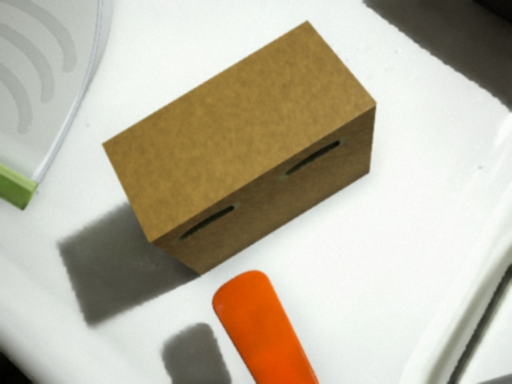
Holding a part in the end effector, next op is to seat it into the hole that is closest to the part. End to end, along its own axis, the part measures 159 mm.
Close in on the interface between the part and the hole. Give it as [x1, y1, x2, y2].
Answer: [20, 74, 330, 384]
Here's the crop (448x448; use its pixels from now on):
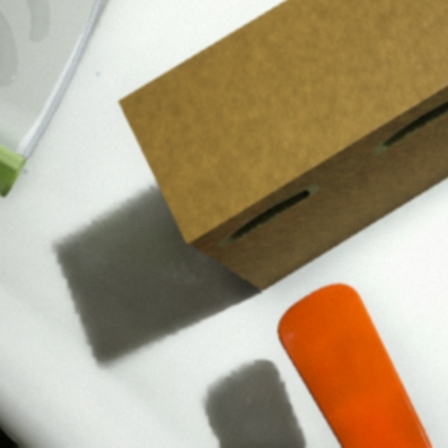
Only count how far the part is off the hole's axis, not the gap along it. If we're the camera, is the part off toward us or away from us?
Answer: away from us
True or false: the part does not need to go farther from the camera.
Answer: True
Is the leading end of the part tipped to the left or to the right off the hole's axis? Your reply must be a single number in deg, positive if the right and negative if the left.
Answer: 1
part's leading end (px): [307, 295]
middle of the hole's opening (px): [268, 215]
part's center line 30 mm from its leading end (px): [365, 405]
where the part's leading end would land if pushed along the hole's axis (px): [272, 230]
